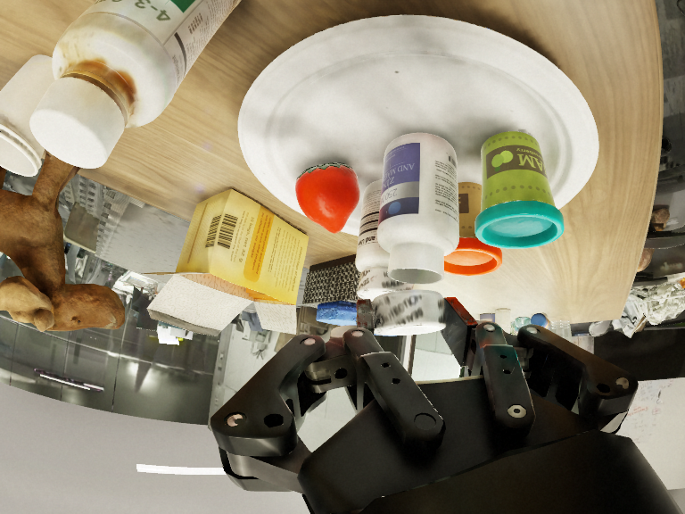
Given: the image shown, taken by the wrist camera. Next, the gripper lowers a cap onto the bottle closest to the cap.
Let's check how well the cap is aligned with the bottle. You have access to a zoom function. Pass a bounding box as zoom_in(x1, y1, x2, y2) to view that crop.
zoom_in(320, 230, 460, 370)
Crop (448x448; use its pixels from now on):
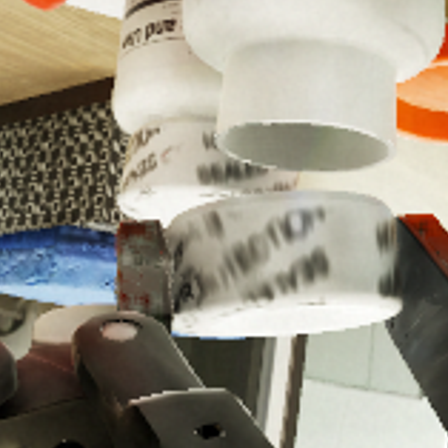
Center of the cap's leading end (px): (278, 217)
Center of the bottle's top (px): (305, 149)
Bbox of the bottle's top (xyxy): [215, 120, 396, 173]
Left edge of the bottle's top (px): (213, 142)
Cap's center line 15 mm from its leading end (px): (284, 306)
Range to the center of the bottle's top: 17.1 cm
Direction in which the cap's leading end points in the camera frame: [-0.01, -0.93, 0.35]
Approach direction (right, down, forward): [0.14, -0.94, 0.32]

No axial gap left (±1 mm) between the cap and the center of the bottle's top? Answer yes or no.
No
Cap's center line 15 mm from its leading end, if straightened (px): (270, 306)
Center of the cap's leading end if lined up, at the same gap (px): (299, 216)

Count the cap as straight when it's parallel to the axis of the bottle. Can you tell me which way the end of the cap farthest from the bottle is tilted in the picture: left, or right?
Right

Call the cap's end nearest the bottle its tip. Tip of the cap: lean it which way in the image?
Right
